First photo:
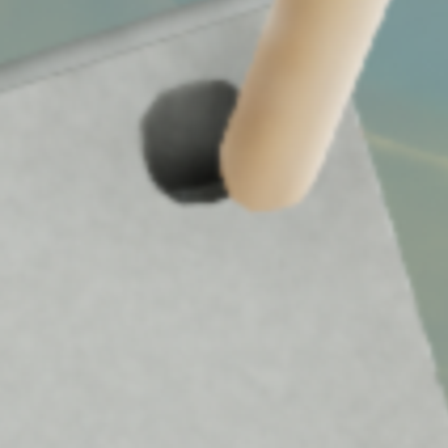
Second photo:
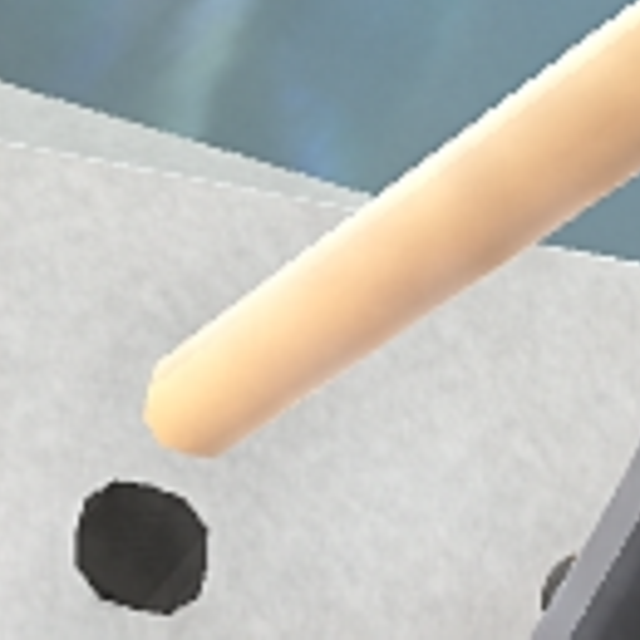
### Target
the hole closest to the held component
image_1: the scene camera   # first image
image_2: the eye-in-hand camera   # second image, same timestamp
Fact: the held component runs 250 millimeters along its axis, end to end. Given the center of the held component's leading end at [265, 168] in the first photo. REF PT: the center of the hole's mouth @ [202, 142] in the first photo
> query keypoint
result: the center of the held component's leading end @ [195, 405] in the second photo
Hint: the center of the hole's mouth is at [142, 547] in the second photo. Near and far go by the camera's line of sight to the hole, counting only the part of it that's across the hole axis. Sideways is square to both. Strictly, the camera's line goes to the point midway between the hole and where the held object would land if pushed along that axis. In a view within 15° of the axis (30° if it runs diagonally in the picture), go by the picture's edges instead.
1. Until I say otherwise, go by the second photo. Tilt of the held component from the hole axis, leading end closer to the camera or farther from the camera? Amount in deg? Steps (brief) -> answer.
If it were straight, the held component would be seen about 36° from end-on
It's seen about 20° from end-on
Its tail end leans 36 - 20 = 16° closer to the camera, so its leading end points farther from the camera
So: farther, 16°
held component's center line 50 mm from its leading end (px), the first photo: [326, 11]
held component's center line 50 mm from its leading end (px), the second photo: [460, 216]
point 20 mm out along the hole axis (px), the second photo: [256, 410]
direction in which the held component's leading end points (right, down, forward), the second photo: [-0.46, 0.38, 0.80]
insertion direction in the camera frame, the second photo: [-0.51, 0.61, 0.61]
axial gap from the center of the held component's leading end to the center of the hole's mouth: 16.5 mm
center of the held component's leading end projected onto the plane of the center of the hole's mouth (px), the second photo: [103, 518]
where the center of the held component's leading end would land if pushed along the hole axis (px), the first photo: [243, 151]
